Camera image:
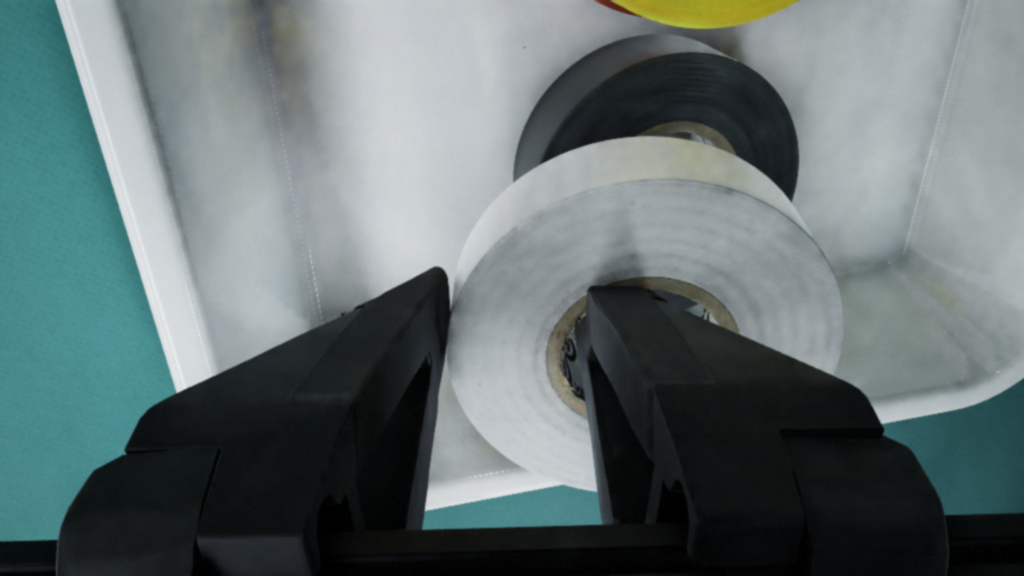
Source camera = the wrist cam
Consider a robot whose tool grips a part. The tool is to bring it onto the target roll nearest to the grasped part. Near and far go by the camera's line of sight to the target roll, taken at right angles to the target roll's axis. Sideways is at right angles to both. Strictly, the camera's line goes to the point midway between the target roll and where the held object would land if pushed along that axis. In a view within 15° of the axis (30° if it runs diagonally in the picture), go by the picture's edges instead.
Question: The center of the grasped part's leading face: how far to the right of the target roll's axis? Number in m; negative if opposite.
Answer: -0.0214
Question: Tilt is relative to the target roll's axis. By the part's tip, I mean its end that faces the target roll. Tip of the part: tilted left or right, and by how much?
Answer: Right by 12°
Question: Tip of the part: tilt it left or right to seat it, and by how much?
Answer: Left by 12°
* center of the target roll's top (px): (669, 197)
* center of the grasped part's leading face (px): (631, 303)
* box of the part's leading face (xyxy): [454, 136, 811, 433]
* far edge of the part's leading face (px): (720, 409)
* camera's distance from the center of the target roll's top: 18.9 cm
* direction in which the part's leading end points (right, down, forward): [0.01, -0.55, 0.84]
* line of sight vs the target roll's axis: 34 deg
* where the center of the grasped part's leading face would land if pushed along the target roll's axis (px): (596, 252)
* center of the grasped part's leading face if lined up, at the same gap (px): (714, 242)
